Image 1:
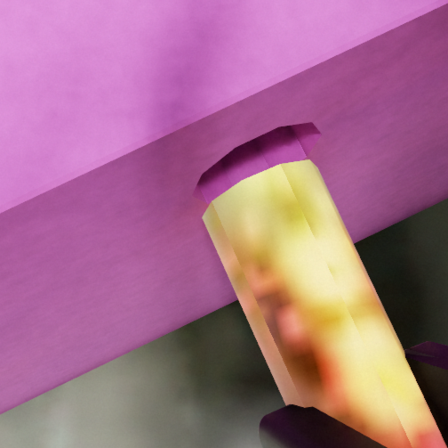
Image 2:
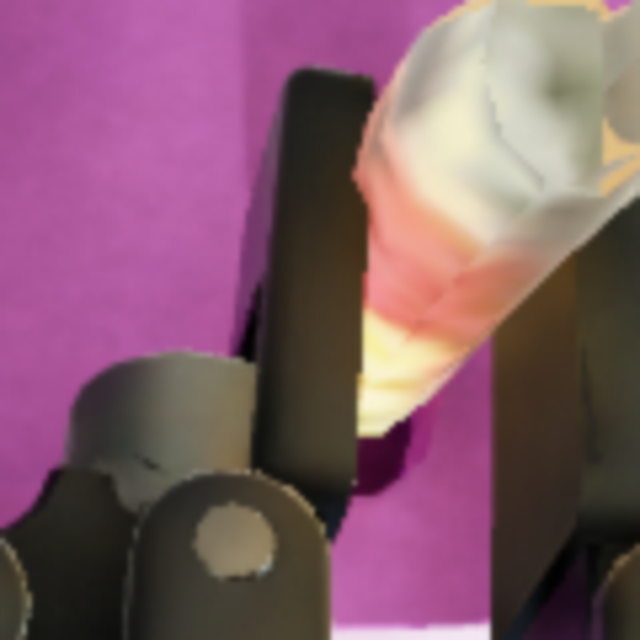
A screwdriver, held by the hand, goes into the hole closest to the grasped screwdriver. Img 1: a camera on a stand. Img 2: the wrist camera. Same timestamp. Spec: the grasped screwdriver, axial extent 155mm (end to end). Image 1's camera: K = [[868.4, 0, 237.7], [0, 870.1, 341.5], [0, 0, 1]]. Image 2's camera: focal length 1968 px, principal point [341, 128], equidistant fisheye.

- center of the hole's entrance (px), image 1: [257, 164]
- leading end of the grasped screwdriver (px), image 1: [259, 190]
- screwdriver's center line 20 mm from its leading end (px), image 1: [317, 318]
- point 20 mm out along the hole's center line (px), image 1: [323, 293]
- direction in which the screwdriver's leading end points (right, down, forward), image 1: [-0.40, -0.91, 0.11]
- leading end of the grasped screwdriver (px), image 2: [349, 348]
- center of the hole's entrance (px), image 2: [342, 398]
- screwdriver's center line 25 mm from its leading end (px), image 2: [399, 271]
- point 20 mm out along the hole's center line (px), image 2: [371, 354]
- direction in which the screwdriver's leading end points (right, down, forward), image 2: [-0.16, 0.37, 0.91]
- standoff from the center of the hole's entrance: 2 mm
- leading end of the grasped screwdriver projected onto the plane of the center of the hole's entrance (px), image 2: [347, 352]
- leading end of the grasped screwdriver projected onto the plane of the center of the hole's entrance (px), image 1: [252, 178]
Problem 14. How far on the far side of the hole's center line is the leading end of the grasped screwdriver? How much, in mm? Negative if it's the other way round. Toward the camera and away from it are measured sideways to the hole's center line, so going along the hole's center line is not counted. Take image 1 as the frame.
4
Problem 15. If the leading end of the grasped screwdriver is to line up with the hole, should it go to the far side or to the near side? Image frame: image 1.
near side
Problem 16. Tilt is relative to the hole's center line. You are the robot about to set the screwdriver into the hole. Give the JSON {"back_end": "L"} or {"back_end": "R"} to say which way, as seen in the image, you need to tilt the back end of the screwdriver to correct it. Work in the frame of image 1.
{"back_end": "R"}
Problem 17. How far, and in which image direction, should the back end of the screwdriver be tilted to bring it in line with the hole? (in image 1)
3° to the right
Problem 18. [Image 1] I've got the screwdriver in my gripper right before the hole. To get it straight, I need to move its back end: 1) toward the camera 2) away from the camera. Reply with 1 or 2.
1
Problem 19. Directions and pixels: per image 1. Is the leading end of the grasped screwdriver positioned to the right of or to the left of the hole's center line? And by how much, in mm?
1 mm left
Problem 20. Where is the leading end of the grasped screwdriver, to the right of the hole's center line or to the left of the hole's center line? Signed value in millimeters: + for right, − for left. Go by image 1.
-1
